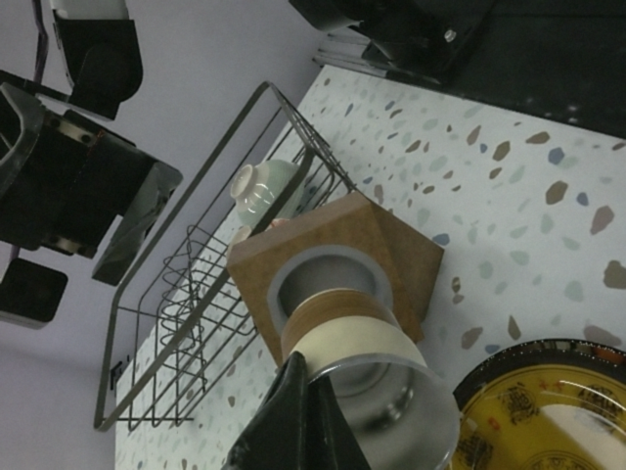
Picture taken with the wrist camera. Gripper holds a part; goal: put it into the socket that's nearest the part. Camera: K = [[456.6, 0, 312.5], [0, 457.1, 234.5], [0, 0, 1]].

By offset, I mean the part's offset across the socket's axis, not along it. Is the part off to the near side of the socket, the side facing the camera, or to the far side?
far

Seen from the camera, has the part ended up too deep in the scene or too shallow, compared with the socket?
Too deep

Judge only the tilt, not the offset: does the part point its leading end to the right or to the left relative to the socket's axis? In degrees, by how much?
Left, 1.0 degrees

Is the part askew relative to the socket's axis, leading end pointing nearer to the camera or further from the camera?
Nearer
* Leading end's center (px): (338, 337)
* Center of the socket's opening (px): (330, 306)
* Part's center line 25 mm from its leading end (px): (345, 360)
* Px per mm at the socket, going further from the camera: 1.4
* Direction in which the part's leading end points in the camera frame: [-0.10, -0.29, 0.95]
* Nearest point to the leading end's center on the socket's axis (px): (335, 327)
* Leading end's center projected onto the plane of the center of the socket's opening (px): (332, 315)
